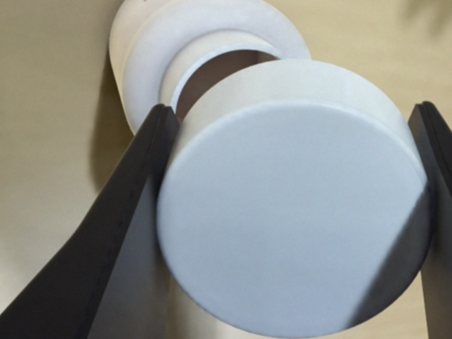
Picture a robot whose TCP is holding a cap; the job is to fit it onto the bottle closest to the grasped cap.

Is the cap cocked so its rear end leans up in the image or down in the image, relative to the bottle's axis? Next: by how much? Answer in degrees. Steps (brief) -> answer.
Leading end at (294, 177)
10 mm back along its center line: (295, 204)
If it were straight, that would be at (311, 197)
The difference has a component of 5.8 px down in the image
At about 5.52 px/mm, that's 5.8 / 5.52 = 1.1 mm
Its rear end leans asin(1.1 / 10) = 6° that way, so its leading end points up in the image
=> 6° down
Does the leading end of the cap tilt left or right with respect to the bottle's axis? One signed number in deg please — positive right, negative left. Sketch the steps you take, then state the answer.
Leading end at (294, 177)
10 mm back along its center line: (295, 204)
If it were straight, that would be at (311, 197)
The difference has a component of 15.5 px left
At about 5.77 px/mm, that's 15.5 / 5.77 = 2.7 mm
Its rear end leans asin(2.7 / 10) = 16° that way, so its leading end points right
=> 16
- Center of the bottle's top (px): (244, 117)
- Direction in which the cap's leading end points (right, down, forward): [-0.04, -0.44, 0.90]
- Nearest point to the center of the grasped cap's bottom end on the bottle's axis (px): (292, 176)
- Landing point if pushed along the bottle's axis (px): (246, 117)
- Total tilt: 17°
